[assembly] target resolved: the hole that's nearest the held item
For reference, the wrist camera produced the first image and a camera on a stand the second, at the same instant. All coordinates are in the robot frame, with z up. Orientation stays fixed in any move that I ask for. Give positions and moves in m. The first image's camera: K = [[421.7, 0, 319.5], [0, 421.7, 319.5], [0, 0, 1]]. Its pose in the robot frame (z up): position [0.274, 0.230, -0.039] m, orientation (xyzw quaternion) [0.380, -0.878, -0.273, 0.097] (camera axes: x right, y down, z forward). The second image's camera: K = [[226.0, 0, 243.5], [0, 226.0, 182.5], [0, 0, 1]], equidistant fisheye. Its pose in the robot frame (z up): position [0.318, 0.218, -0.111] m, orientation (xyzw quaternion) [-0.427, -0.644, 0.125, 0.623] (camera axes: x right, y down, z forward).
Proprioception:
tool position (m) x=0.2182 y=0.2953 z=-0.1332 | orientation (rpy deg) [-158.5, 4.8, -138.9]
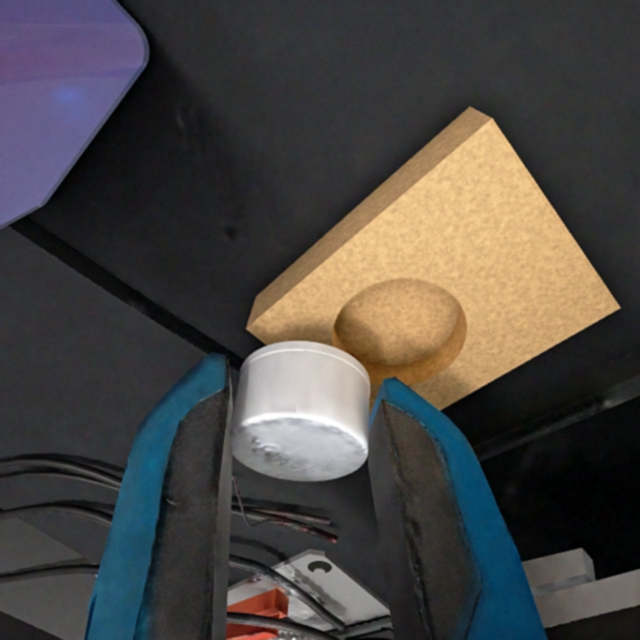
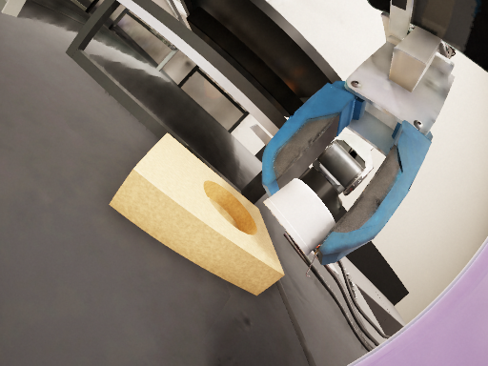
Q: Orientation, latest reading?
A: [-158.5, 4.8, -138.9]

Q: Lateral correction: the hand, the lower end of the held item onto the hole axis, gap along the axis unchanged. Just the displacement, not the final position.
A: x=-0.0148 y=-0.0275 z=0.0000
